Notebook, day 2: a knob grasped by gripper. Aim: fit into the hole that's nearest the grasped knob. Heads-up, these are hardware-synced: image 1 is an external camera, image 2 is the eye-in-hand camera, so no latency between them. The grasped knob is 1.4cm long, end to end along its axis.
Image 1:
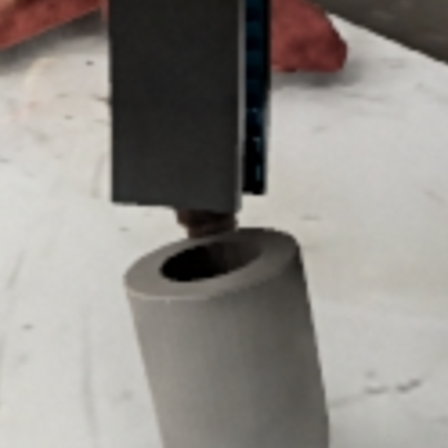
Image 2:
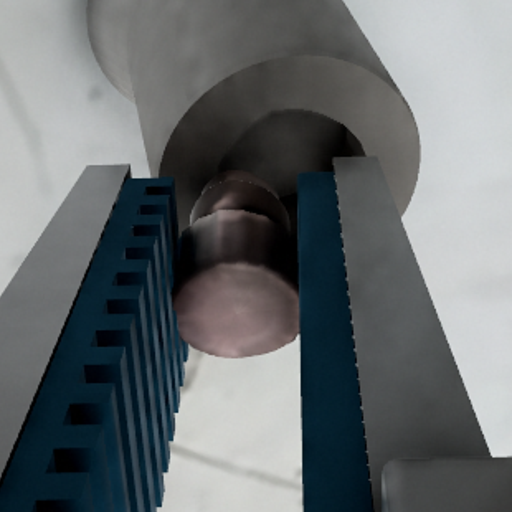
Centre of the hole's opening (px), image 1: (210, 259)
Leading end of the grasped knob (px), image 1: (213, 233)
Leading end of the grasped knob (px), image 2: (239, 201)
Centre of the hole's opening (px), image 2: (291, 181)
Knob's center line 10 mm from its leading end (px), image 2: (235, 279)
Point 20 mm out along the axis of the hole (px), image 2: (346, 318)
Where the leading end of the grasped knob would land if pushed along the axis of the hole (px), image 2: (235, 189)
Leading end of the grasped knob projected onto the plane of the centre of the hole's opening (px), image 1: (216, 246)

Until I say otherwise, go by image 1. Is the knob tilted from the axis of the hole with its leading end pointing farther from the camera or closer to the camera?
Closer

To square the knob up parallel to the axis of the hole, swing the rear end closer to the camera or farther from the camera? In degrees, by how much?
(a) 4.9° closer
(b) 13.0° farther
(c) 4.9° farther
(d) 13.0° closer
d

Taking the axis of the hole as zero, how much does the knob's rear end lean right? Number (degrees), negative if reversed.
-2.8

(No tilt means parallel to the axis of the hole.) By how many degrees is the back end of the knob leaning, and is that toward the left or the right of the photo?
2.8°, toward the left.

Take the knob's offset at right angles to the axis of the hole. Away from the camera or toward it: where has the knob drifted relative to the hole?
Away from it

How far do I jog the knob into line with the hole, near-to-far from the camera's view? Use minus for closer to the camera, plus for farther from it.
-5 mm

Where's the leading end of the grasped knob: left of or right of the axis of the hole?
Right

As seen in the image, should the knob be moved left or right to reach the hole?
Left

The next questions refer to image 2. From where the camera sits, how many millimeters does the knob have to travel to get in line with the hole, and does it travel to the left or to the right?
5 mm, to the right

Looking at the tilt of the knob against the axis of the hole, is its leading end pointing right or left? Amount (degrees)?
Right, 13.0°

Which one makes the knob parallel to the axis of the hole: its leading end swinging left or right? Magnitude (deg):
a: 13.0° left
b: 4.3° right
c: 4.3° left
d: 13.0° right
a
